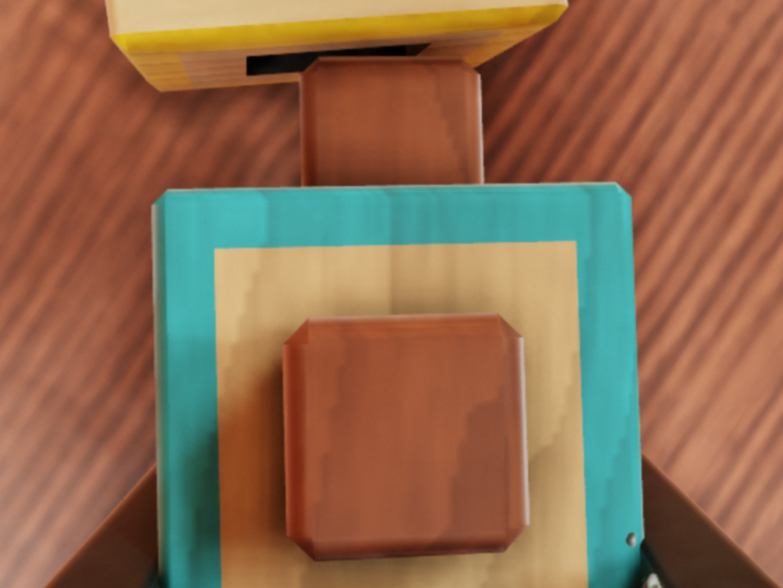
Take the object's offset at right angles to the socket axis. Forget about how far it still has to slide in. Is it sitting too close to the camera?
Yes

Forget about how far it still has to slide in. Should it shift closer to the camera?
No

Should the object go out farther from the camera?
Yes

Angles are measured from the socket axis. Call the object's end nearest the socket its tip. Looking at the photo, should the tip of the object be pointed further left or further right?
It should be pointed further left.

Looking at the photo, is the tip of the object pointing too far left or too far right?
It's pointing too far right.

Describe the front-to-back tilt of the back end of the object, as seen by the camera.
Leaning toward the camera

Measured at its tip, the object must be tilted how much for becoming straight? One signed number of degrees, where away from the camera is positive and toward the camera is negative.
-9°

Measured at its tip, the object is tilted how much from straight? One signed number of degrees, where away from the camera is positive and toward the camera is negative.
+9°

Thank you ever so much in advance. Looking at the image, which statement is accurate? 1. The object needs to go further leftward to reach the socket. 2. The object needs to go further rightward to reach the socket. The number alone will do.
1
